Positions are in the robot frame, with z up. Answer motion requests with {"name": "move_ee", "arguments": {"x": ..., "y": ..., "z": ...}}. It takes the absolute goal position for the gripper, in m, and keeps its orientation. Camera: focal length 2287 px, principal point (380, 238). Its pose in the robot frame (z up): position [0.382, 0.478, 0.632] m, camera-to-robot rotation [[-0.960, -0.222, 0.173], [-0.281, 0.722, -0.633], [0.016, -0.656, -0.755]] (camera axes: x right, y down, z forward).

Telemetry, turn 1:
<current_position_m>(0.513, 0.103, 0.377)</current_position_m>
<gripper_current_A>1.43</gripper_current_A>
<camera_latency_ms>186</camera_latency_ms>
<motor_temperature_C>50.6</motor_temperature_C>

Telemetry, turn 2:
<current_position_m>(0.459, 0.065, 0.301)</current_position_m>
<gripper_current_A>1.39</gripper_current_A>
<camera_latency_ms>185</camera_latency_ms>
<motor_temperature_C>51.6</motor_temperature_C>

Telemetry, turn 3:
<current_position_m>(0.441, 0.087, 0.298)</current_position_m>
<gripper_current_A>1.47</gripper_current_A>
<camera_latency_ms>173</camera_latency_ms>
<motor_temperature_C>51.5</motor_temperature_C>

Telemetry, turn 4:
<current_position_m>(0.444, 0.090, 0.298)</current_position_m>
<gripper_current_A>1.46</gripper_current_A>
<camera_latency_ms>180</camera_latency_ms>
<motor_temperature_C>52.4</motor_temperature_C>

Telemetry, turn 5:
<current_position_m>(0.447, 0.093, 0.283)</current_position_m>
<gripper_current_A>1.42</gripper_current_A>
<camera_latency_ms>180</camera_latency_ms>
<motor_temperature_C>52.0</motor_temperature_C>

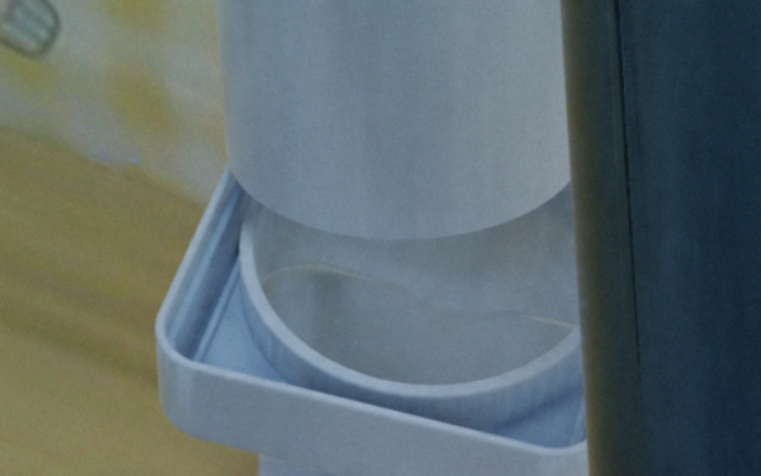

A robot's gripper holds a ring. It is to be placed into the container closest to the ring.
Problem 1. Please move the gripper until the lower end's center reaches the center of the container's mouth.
{"name": "move_ee", "arguments": {"x": 0.437, "y": 0.103, "z": 0.270}}
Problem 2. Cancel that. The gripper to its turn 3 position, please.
{"name": "move_ee", "arguments": {"x": 0.441, "y": 0.087, "z": 0.298}}
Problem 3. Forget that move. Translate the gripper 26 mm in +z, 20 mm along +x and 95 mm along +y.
{"name": "move_ee", "arguments": {"x": 0.467, "y": 0.188, "z": 0.309}}
